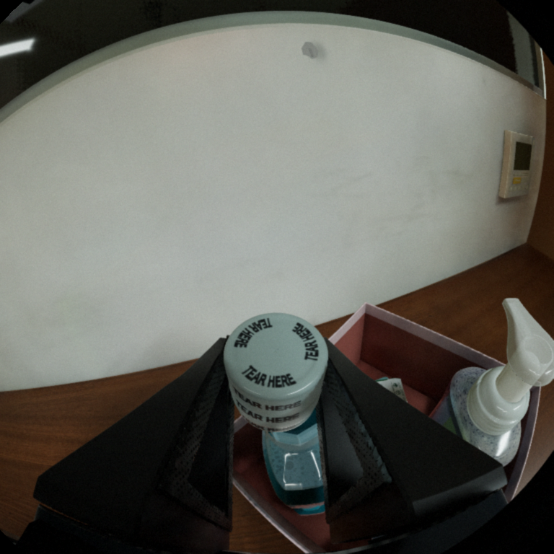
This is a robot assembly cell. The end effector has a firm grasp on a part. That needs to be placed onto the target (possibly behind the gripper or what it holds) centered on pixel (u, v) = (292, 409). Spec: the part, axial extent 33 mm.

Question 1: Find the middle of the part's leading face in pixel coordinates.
(275, 394)
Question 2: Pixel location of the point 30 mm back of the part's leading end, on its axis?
(275, 354)
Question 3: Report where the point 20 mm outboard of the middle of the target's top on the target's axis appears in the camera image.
(287, 385)
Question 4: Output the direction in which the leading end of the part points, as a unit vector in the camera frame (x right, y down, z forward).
[0.00, 0.77, 0.64]
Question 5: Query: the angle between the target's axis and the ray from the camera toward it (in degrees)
27°
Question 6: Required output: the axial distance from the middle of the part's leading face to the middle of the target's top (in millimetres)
10.4 mm
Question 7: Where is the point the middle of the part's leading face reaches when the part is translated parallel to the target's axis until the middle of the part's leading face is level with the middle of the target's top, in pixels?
(279, 406)
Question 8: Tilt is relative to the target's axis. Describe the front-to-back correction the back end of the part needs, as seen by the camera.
Leaning away from the camera
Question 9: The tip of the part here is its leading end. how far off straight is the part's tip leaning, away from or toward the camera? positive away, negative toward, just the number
+7°
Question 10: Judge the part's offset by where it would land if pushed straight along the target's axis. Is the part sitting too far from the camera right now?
Yes
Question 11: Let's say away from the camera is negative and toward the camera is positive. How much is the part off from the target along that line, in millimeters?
-3.1 mm
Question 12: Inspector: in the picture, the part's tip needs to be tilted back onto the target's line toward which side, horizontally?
Right
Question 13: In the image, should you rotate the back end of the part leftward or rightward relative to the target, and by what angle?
Leftward, 7°
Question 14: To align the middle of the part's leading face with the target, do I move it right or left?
Right
